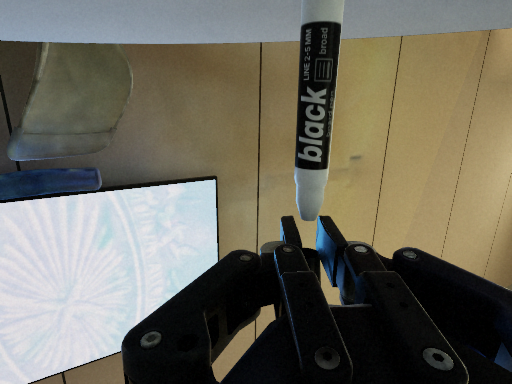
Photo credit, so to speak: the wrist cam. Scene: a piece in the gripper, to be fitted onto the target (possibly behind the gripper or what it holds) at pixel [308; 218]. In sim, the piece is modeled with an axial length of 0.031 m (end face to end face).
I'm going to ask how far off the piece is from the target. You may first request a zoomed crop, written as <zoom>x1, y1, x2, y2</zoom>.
<zoom>240, 200, 340, 300</zoom>
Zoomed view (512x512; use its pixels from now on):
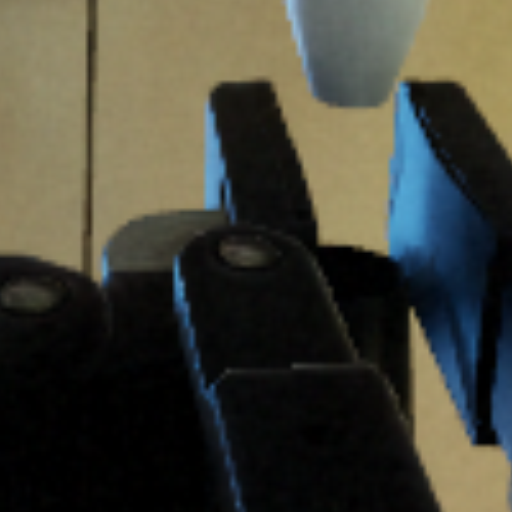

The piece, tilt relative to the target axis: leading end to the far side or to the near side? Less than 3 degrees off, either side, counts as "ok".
Far side

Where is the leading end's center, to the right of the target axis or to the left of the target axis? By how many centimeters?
0.00 cm

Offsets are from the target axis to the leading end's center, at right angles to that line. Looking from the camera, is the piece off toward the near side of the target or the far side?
Near side

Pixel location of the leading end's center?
[337, 269]

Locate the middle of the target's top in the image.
[349, 94]

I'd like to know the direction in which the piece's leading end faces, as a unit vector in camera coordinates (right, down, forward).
[0.02, -0.98, -0.19]

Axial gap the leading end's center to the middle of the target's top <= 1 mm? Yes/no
No

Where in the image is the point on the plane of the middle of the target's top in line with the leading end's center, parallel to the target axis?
[348, 103]
